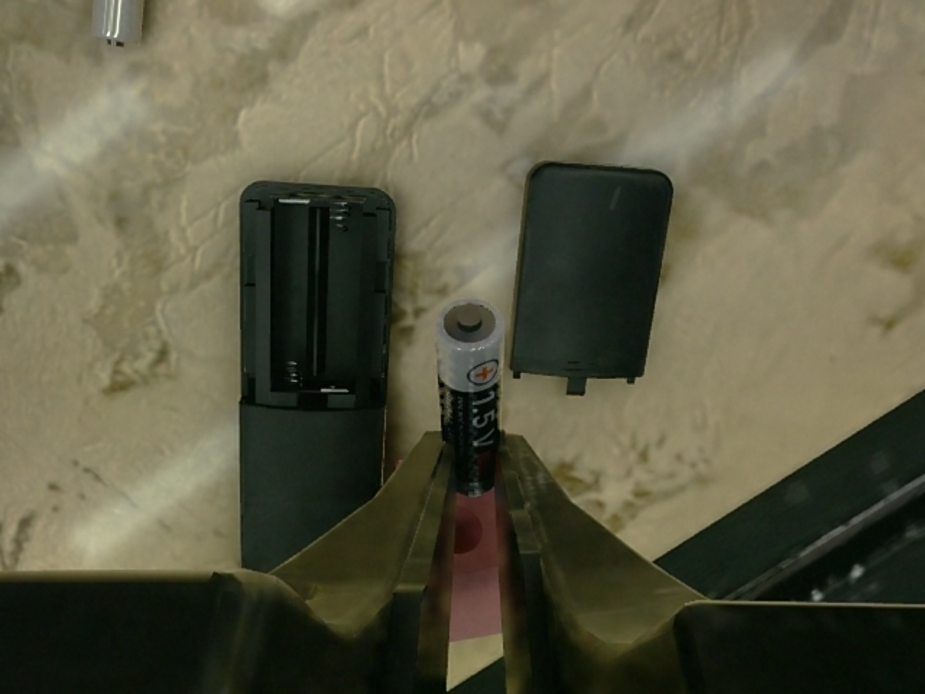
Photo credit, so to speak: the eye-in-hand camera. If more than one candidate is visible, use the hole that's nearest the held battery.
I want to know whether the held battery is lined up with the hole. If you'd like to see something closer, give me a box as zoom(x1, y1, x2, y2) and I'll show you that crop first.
zoom(310, 300, 600, 590)
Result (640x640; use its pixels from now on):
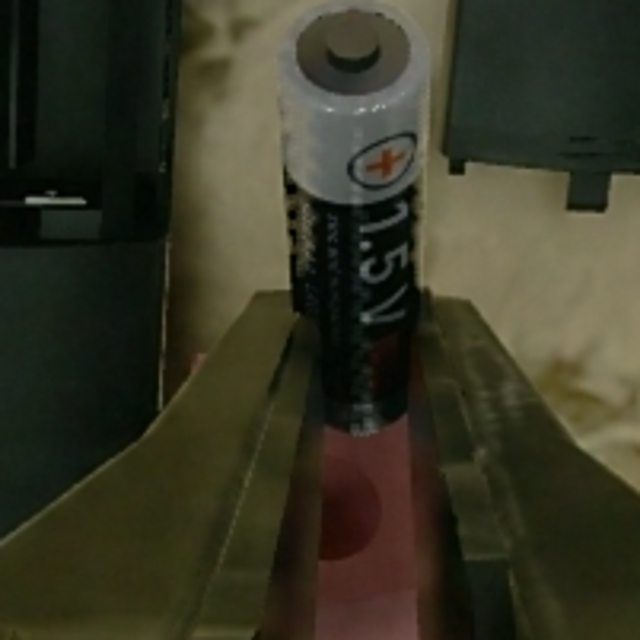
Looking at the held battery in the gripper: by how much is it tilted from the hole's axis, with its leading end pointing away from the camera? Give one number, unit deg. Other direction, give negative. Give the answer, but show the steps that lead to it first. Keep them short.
If it were straight, the held battery would be seen about 32° from end-on
It's seen about 30° from end-on
Its tail end leans 32 - 30 = 2° nearer to the camera, so its leading end points further from the camera
=> 2
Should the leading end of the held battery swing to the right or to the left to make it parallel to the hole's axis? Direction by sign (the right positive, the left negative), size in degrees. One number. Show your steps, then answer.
Leading end at (357, 382)
30 mm back along its center line: (354, 169)
If it were straight, that would be at (416, 166)
The difference has a component of 58.3 px to the left
At about 13.96 px/mm, that's 58.3 / 13.96 = 4.2 mm
Its tail end leans asin(4.2 / 30) = 8° that way, so its leading end points to the right
=> -8
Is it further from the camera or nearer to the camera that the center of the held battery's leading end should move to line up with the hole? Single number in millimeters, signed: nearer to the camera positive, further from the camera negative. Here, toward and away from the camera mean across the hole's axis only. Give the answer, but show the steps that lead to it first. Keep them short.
Leading end at (357, 382), hole at (324, 506)
Gap along the axis ≈ 23.1 mm
Pushed straight in, it lands at (323, 509)
Its miss has a component of 2.8 px nearer to the camera
Scale that way ≈ 9.56 px/mm
Offset = 2.8 / 9.56 = 0.3 mm
=> -0.3
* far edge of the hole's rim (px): (337, 457)
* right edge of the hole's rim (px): (380, 522)
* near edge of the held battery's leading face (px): (343, 435)
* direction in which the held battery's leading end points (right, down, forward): [0.02, 0.63, 0.78]
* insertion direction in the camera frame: [-0.13, 0.64, 0.76]
